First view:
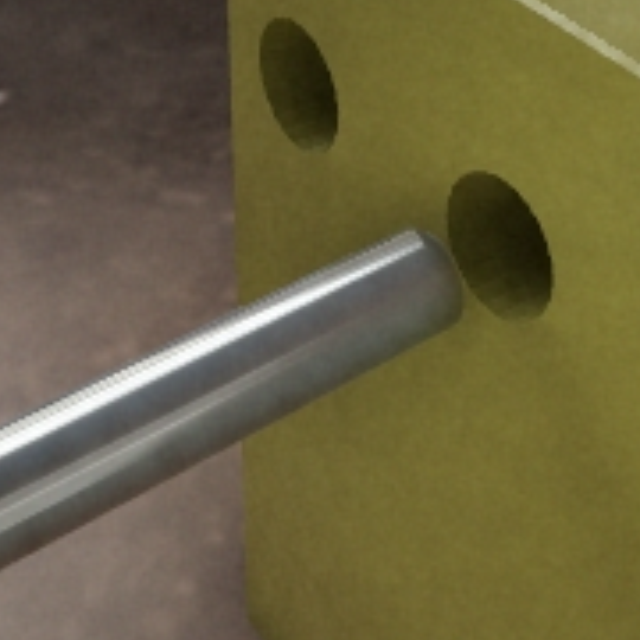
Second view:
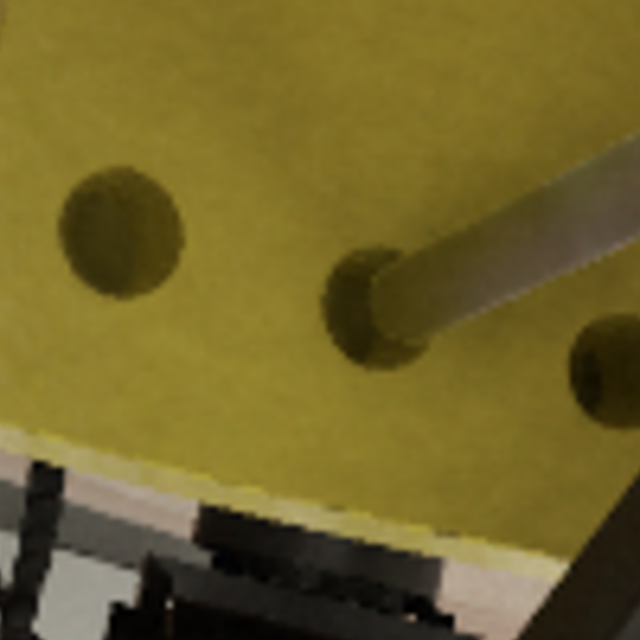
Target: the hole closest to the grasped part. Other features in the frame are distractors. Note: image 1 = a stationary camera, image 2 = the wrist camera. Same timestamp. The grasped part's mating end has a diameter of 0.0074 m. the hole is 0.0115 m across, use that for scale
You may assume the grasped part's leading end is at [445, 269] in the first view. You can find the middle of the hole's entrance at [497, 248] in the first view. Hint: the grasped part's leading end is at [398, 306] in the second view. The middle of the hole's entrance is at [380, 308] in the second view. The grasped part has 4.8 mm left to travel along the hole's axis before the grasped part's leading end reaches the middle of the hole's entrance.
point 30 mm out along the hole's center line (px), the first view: [76, 430]
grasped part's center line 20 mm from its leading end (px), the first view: [162, 414]
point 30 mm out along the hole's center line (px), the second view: [516, 279]
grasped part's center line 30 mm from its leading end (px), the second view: [584, 212]
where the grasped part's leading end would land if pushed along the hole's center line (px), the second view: [379, 310]
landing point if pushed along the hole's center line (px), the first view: [498, 246]

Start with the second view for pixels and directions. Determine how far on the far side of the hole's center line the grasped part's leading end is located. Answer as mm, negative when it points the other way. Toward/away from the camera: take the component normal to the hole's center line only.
0

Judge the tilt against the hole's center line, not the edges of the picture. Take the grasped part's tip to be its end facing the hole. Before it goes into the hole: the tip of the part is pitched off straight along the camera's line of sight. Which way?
Toward the lens

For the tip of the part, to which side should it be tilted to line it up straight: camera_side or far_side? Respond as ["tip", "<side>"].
["tip", "far_side"]

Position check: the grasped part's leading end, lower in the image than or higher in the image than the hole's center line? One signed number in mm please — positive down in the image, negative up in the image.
0

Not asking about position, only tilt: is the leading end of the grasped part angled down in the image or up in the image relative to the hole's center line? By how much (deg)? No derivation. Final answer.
down, 8.2°

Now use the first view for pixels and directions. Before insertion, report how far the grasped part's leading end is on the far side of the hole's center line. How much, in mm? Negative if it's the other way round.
0
